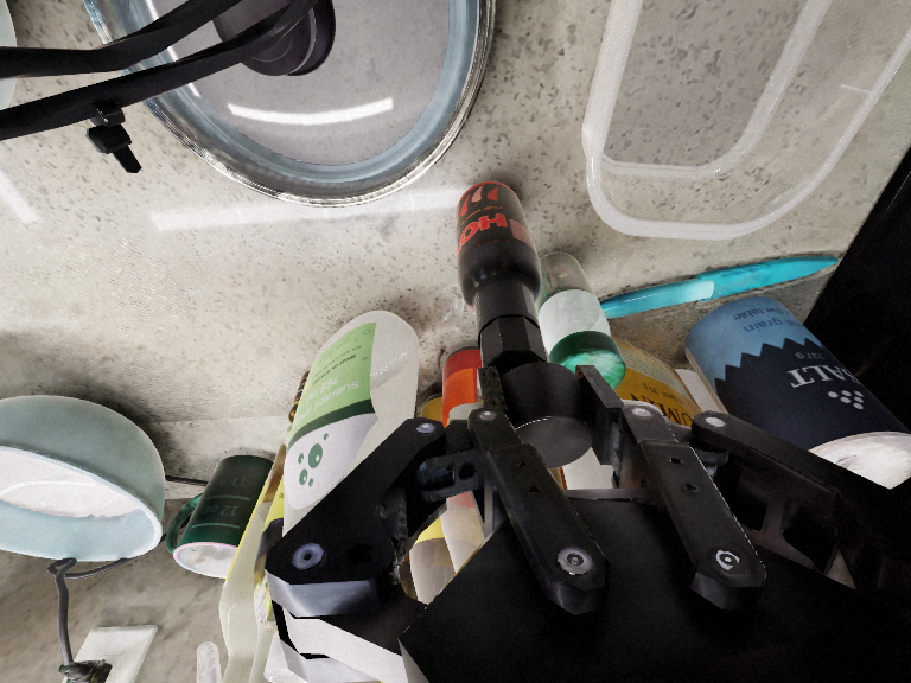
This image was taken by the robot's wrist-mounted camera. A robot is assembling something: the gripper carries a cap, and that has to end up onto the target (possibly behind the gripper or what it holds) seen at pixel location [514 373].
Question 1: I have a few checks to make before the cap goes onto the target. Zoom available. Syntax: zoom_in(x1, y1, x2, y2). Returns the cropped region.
zoom_in(470, 320, 620, 470)
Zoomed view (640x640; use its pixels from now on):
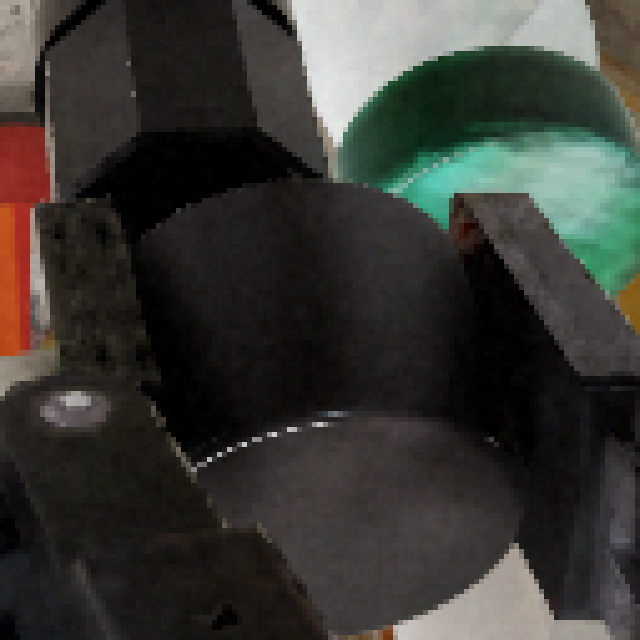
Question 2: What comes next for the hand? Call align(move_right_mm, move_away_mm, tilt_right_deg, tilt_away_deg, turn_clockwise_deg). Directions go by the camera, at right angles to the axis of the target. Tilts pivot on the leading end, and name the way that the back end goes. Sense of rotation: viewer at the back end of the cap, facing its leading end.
align(-6.8, 1.4, -1, 0, 0)
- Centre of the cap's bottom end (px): (277, 307)
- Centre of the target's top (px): (191, 228)
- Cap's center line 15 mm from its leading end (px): (305, 436)
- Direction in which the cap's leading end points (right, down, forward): [-0.02, -0.66, 0.76]
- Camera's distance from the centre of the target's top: 18.1 cm
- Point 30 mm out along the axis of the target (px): (230, 475)
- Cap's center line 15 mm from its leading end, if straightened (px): (303, 436)
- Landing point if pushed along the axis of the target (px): (257, 208)
